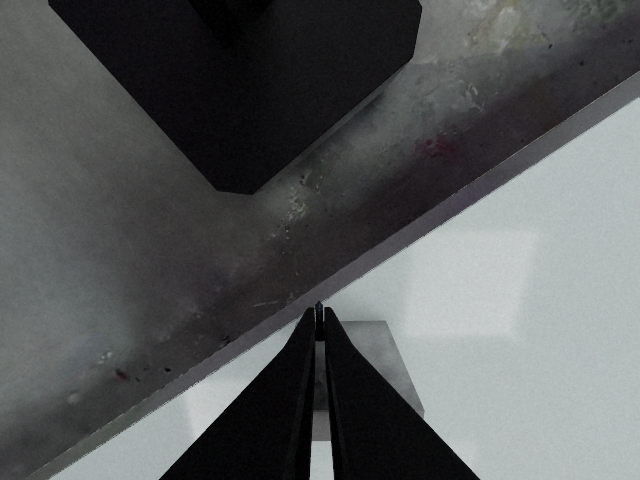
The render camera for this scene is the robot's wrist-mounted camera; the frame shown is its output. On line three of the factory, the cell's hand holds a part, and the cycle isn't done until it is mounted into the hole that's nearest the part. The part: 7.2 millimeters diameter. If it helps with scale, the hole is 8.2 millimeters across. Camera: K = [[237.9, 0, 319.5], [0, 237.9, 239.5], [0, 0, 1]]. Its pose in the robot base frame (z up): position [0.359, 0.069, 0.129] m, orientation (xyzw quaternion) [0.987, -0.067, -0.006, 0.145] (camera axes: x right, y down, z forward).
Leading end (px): [319, 335]
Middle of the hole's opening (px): [327, 376]
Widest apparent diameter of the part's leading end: 16 px
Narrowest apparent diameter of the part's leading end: 11 px
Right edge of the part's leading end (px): [327, 335]
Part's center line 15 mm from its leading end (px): [319, 308]
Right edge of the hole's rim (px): [336, 376]
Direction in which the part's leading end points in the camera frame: [0.02, 0.93, 0.36]
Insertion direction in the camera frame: [0.02, 0.96, 0.29]
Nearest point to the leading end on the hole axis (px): [326, 341]
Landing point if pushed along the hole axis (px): [320, 370]
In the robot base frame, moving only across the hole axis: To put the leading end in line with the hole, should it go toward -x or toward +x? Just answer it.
+x
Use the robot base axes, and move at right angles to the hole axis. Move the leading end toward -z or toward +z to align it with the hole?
+z
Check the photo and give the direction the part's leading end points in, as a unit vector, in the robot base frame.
[-0.11, -0.99, -0.07]
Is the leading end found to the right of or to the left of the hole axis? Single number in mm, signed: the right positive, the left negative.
-2.9
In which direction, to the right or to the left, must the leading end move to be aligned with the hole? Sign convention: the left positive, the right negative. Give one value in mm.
-2.9
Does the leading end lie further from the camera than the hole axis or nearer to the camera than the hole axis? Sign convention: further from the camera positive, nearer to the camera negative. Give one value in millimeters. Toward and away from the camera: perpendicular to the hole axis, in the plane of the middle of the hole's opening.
3.6
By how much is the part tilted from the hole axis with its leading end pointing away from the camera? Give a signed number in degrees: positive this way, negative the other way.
4
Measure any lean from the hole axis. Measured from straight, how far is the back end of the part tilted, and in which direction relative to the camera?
4°, toward the camera
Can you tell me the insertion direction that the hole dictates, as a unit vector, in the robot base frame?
[-0.12, -0.99, 0.00]
